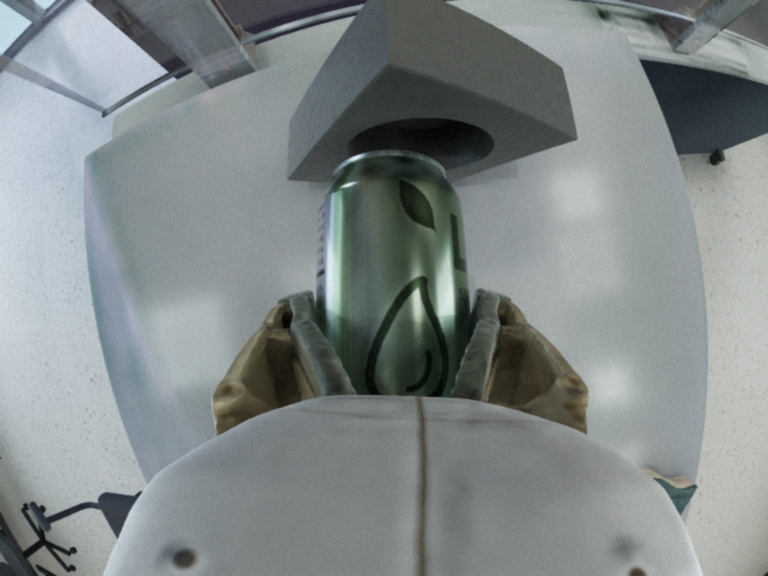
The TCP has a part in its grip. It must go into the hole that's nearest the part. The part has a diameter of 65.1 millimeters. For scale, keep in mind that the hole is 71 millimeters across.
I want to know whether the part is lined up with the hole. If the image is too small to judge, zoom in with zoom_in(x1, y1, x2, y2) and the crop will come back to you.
zoom_in(210, 60, 640, 490)
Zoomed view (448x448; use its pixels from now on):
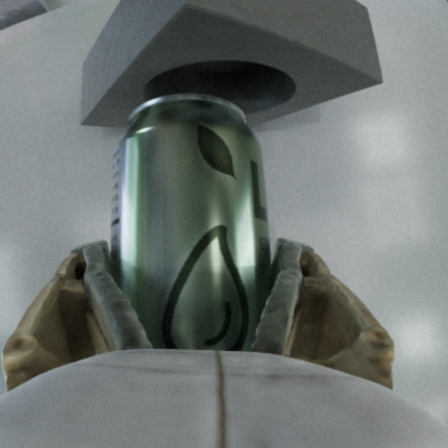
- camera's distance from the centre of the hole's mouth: 17.2 cm
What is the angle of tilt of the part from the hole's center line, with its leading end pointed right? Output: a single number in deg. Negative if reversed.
-0.5
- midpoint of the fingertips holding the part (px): (192, 252)
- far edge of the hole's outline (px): (217, 116)
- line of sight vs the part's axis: 62.6 deg
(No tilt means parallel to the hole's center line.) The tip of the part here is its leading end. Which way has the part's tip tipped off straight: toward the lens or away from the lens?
Away from the lens, by 10.6°.
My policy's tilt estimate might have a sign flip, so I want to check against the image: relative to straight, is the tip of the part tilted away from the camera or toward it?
The tip is tilted away from the camera.
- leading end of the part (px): (186, 123)
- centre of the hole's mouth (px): (219, 93)
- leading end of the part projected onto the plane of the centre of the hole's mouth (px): (185, 93)
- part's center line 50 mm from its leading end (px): (189, 232)
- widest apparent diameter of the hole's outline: 153 px
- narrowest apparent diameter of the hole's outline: 56 px
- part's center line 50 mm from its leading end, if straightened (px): (189, 233)
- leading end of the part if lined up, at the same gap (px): (221, 123)
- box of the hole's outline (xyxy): [143, 60, 296, 116]
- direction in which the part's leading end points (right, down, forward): [-0.02, -0.99, 0.16]
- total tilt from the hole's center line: 10.7 deg
